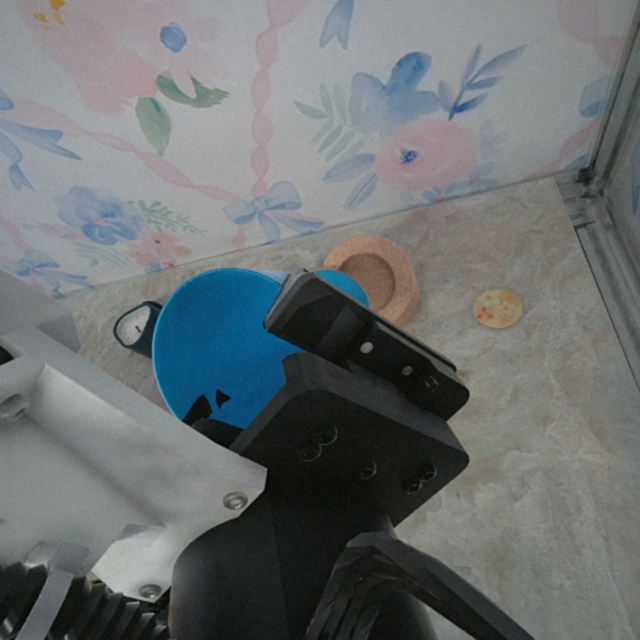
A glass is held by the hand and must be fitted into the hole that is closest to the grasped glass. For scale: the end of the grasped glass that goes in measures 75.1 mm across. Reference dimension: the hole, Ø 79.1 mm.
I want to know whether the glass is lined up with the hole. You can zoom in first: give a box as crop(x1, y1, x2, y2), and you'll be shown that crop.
crop(120, 60, 500, 440)
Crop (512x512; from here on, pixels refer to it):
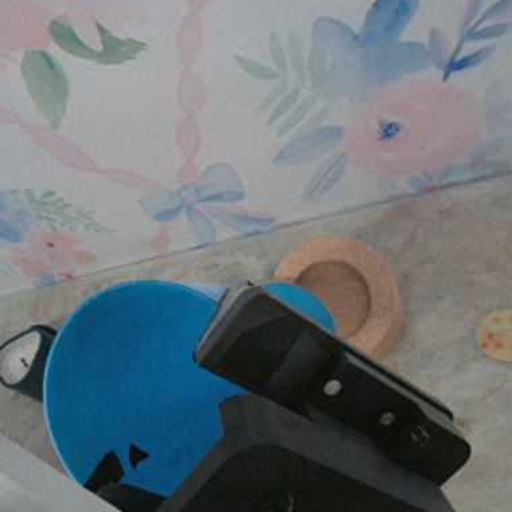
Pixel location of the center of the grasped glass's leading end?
(279, 341)
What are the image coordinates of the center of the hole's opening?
(329, 301)
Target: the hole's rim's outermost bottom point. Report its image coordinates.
(328, 342)
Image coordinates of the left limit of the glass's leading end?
(223, 338)
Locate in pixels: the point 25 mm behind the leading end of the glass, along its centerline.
(268, 347)
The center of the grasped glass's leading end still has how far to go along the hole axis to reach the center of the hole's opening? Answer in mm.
Unclear from nearly end-on: about 153 to 201 mm. A look from the side would settle it.
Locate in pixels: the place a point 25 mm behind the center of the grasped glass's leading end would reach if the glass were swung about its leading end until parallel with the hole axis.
(265, 349)
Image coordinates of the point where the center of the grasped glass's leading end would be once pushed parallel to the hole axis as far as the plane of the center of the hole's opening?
(335, 311)
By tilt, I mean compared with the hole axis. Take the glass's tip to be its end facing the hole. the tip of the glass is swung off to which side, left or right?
left
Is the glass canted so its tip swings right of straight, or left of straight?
Left
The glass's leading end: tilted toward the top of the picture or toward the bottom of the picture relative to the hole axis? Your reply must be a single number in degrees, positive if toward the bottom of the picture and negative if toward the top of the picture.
3.0
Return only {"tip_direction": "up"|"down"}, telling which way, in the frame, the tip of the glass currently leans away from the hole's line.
{"tip_direction": "down"}
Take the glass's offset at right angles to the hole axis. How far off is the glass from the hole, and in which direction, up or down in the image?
9 mm down
